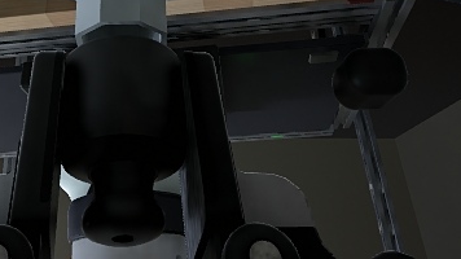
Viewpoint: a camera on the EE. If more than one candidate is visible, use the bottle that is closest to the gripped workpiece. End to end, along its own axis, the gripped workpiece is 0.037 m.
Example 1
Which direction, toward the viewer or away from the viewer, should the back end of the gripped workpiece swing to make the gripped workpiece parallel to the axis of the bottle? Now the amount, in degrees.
11° away

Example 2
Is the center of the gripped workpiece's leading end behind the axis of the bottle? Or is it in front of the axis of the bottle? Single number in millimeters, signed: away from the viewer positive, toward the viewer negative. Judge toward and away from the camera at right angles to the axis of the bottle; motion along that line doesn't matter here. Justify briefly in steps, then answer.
Leading end at [122, 69], bottle at [121, 42]
Gap along the axis ≈ 6.1 mm
Pushed straight on, it lands at [122, 44]
Its miss has a component of 2.2 px away from the viewer
Scale that way ≈ 1.86 px/mm
Offset = 2.2 / 1.86 = 1.2 mm
Final answer: 1.2

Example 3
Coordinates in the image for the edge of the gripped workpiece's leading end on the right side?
[182, 68]

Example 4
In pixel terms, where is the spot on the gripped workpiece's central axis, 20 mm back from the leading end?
[122, 151]

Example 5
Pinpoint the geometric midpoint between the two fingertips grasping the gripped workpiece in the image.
[122, 78]

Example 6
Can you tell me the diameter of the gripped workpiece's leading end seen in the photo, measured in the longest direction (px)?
121

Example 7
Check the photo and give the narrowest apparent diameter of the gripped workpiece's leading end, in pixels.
68

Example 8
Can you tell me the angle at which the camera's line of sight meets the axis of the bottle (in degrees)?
64

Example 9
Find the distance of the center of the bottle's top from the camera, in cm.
12.5 cm

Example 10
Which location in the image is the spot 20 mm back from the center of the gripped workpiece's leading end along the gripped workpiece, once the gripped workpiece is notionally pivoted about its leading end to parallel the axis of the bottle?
[122, 158]
